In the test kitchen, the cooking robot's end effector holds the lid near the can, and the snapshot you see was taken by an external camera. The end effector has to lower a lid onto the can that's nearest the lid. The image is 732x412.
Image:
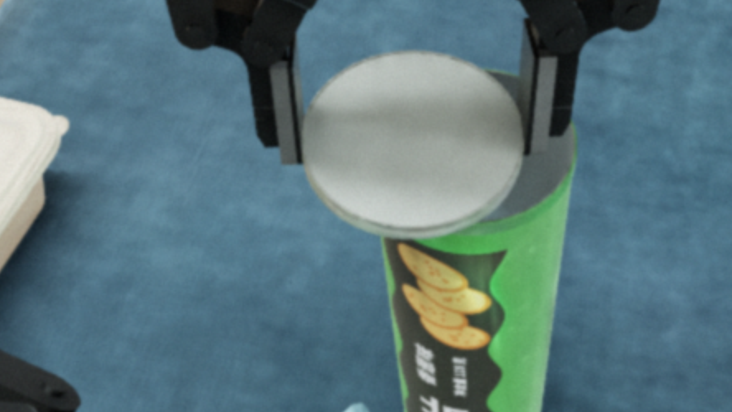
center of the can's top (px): (470, 141)
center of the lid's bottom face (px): (411, 146)
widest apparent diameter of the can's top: 211 px
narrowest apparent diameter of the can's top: 157 px
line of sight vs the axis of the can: 41.5°
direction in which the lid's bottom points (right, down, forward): [0.06, 0.52, 0.85]
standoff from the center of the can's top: 5.9 mm
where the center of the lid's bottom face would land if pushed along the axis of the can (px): (412, 158)
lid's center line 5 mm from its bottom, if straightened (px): (410, 136)
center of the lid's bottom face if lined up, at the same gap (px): (470, 128)
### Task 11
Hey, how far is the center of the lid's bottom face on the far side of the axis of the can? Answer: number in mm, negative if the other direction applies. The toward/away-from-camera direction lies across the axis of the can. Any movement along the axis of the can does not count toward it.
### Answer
-6.2
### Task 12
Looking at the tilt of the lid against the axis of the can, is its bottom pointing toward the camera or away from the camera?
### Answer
away
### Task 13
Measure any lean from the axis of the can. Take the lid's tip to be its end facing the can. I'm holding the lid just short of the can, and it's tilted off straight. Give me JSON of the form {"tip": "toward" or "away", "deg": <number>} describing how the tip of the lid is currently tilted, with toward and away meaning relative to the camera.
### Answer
{"tip": "away", "deg": 4.6}
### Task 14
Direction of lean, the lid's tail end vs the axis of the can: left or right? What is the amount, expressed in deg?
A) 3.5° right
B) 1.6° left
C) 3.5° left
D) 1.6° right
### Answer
A
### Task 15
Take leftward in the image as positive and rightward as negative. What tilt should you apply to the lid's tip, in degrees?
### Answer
-3.5°
